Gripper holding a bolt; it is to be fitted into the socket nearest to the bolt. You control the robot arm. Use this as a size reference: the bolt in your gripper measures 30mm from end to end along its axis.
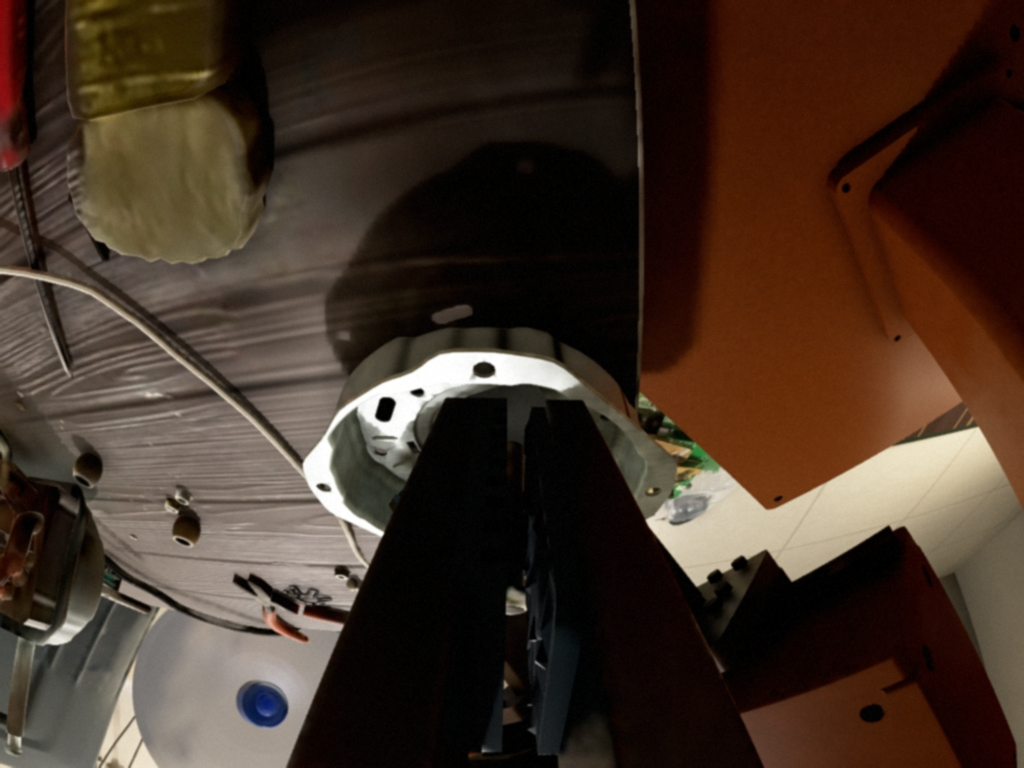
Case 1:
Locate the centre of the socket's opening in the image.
x=484, y=370
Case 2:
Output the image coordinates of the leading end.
x=511, y=445
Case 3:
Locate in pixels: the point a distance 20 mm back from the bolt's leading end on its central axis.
x=510, y=548
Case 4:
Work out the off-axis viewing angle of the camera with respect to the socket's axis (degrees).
44
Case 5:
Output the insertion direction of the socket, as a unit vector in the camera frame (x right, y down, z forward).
[-0.01, -0.72, 0.70]
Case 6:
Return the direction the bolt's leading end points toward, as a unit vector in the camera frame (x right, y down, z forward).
[0.01, -0.72, 0.69]
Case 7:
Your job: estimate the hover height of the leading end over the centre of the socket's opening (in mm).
17.4
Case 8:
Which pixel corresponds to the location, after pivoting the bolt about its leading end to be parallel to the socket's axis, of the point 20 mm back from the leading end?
x=512, y=548
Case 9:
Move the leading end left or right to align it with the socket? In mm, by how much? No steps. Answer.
5.4 mm left
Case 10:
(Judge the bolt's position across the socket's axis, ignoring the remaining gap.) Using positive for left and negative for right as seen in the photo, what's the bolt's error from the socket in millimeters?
-5.4 mm
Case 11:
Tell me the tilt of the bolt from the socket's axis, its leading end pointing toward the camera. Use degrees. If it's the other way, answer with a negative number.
0
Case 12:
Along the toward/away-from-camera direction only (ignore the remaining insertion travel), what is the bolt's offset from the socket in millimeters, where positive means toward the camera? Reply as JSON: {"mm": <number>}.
{"mm": -1.7}
